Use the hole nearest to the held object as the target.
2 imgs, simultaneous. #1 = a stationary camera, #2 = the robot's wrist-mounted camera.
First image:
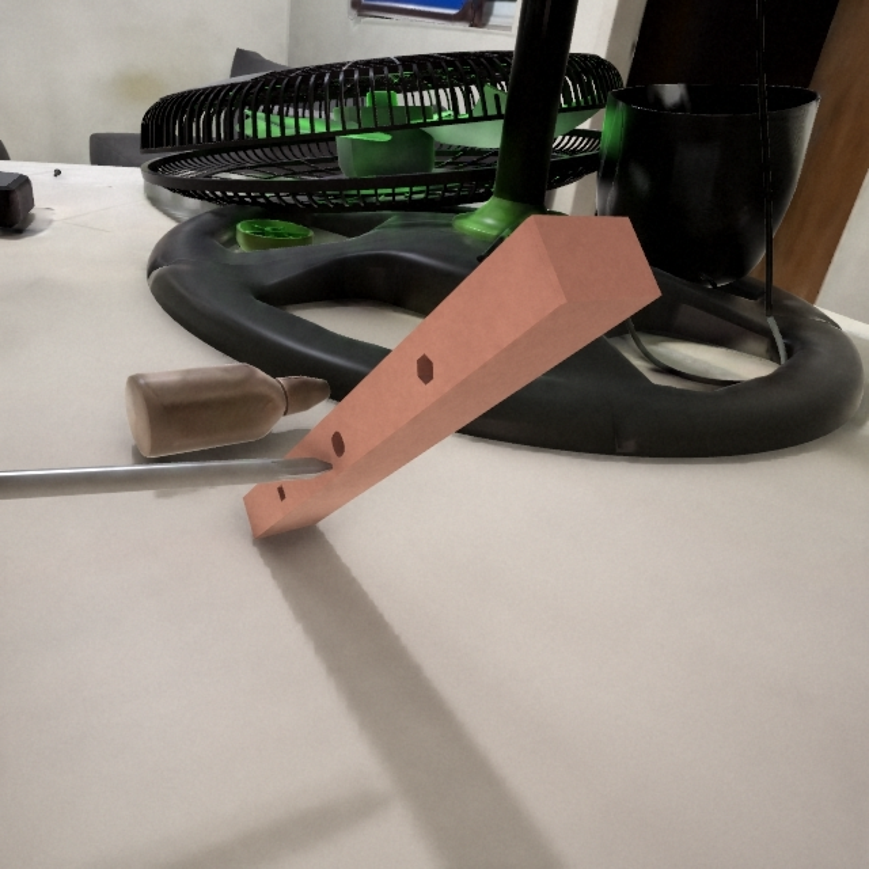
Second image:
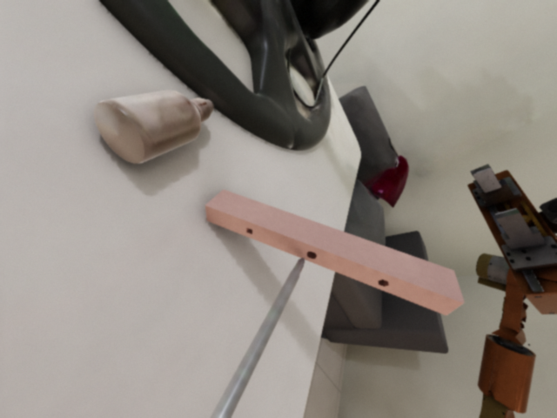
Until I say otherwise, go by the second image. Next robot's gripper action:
Swing the held object's tail end 4 degrees right and 9 degrees away from the camera, pivoting on its leading end. Move the held object 4 mm right and 4 mm toward the camera. Then push it straight in.
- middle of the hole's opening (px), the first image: (338, 444)
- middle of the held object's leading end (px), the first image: (331, 467)
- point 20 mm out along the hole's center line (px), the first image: (259, 459)
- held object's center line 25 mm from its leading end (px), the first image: (227, 472)
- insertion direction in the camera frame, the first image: [0.81, -0.16, 0.56]
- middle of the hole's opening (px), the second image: (311, 255)
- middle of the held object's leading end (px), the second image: (303, 258)
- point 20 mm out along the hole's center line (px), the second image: (302, 280)
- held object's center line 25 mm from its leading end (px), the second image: (289, 285)
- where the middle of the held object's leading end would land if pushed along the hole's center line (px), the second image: (303, 257)
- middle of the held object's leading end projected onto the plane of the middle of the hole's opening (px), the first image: (336, 466)

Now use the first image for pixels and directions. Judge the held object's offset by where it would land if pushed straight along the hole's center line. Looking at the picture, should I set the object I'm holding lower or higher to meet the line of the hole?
higher
